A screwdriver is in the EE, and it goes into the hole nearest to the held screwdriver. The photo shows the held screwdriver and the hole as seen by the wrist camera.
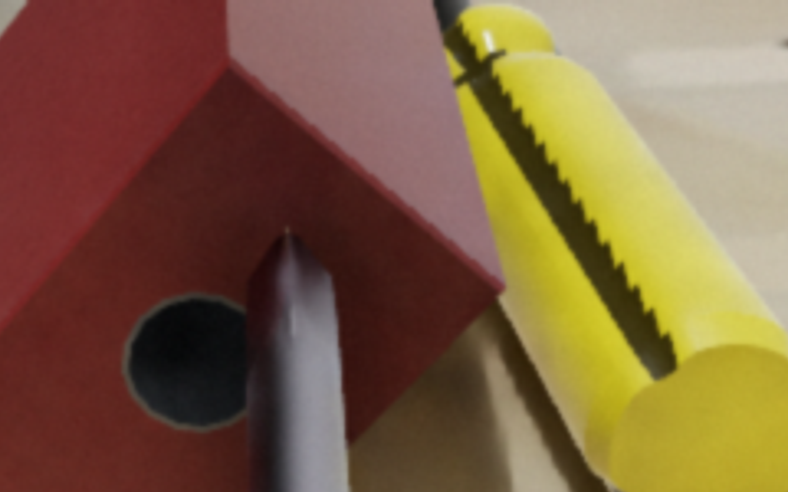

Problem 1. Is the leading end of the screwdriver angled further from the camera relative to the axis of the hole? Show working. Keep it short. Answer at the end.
Leading end at (287, 236)
20 mm back along its center line: (295, 446)
If it were straight, that would be at (303, 420)
The difference has a component of 25.7 px further from the camera
At about 18.92 px/mm, that's 25.7 / 18.92 = 1.4 mm
Its rear end leans asin(1.4 / 20) = 4° that way, so its leading end points nearer to the camera
Final answer: No
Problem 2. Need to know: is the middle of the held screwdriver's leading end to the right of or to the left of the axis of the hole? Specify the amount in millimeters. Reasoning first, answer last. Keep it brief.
Leading end at (287, 236), hole at (198, 363)
Gap along the axis ≈ 0.9 mm
Pushed straight in, it lands at (287, 229)
Its miss has a component of 94.5 px to the right
Scale that way ≈ 18.21 px/mm
Offset = 94.5 / 18.21 = 5.2 mm
Final answer: Right, 5.2 mm
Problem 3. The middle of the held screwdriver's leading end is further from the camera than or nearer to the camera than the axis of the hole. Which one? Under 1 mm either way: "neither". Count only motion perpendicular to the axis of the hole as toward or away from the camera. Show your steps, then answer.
Leading end at (287, 236), hole at (198, 363)
Gap along the axis ≈ 0.9 mm
Pushed straight in, it lands at (287, 229)
Its miss has a component of 130.4 px nearer to the camera
Scale that way ≈ 16.76 px/mm
Offset = 130.4 / 16.76 = 7.8 mm
Final answer: Nearer
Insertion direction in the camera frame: [-0.03, -0.62, 0.78]
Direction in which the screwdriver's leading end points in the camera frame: [-0.01, -0.68, 0.74]
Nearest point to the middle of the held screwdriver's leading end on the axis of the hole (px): (198, 371)
